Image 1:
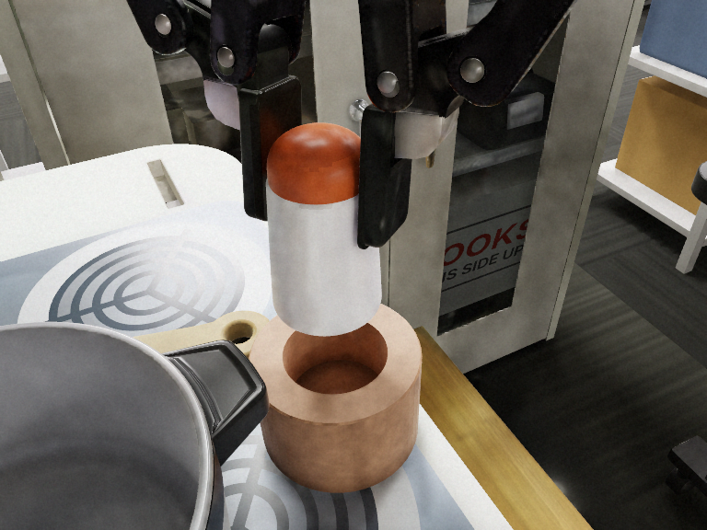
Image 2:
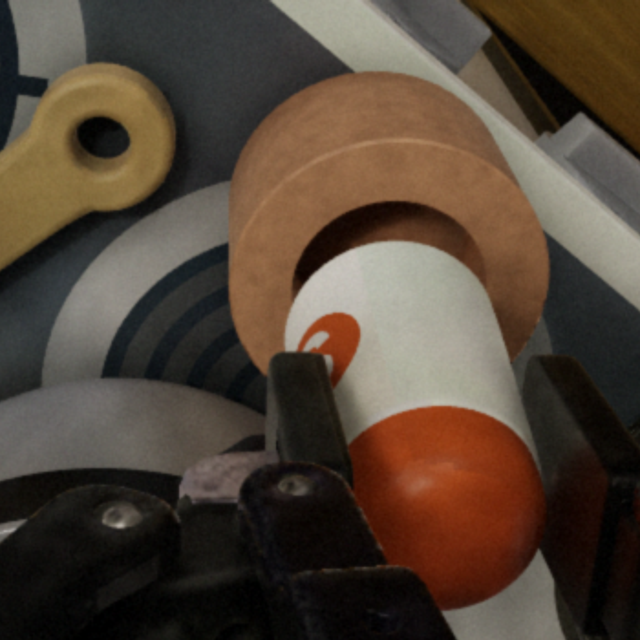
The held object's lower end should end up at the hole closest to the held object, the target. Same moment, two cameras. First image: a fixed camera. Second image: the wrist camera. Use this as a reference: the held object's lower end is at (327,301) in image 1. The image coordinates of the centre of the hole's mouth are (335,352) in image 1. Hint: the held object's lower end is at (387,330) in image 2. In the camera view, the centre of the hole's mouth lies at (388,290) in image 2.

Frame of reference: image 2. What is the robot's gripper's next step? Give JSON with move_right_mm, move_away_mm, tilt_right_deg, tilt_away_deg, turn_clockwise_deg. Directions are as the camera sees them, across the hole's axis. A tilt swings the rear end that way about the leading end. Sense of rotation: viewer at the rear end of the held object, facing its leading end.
{"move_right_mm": 1.9, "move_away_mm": 3.6, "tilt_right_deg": -1, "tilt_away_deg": 1, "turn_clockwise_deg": 0}
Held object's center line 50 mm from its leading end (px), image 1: (318,161)
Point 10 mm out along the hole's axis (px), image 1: (333,331)
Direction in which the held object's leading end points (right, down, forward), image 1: [0.02, 0.78, 0.62]
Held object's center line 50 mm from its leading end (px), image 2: (437,516)
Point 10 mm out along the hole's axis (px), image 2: (395,317)
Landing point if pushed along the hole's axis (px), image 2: (374,276)
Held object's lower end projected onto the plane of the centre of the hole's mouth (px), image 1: (331,344)

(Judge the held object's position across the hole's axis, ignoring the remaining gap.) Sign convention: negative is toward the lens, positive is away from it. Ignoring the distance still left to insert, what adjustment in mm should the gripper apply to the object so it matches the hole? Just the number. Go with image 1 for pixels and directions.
-3.9

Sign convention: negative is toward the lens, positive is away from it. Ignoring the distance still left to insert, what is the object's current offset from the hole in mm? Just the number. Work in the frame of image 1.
3.9

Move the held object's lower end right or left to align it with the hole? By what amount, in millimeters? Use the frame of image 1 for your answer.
Right, 1.1 mm

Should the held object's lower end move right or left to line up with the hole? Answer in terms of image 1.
Right
